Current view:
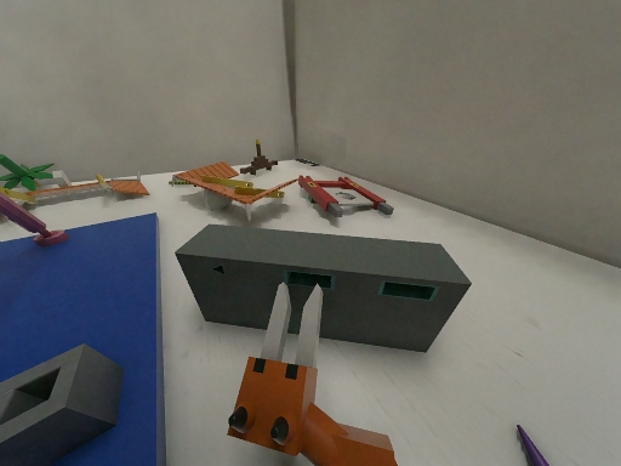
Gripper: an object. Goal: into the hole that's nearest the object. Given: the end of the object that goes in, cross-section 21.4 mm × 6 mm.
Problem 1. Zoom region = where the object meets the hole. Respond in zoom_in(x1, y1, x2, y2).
zoom_in(120, 126, 460, 466)
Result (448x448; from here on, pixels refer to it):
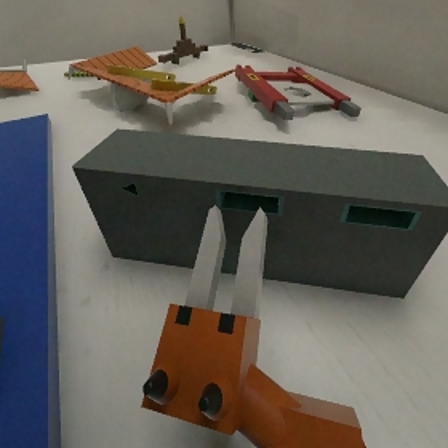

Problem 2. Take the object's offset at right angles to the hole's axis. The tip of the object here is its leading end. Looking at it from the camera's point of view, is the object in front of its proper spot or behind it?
front

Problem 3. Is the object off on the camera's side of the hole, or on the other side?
the camera's side

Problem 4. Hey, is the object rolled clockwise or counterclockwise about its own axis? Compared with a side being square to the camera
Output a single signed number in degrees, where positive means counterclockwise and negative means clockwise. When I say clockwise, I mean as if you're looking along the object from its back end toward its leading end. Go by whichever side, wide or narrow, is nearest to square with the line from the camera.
19

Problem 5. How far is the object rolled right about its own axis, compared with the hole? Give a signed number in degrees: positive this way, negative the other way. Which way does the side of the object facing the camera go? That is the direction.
-11

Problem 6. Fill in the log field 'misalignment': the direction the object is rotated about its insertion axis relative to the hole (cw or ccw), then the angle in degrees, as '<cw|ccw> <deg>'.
ccw 11

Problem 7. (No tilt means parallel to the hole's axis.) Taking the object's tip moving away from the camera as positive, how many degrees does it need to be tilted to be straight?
23°

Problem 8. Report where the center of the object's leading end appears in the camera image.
(239, 209)

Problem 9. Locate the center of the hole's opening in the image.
(249, 202)

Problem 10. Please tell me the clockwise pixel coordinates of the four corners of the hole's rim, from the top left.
(220, 191), (279, 197), (277, 213), (221, 207)

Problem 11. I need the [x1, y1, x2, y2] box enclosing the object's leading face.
[211, 204, 267, 213]

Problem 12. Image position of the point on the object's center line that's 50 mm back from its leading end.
(206, 396)

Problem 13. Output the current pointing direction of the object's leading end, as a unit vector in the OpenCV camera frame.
[0.14, -0.81, 0.57]

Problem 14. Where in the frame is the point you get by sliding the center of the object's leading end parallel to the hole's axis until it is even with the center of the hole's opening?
(244, 188)

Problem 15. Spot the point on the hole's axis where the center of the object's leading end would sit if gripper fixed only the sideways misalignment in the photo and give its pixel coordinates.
(244, 224)

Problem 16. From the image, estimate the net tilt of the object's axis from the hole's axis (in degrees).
23 degrees
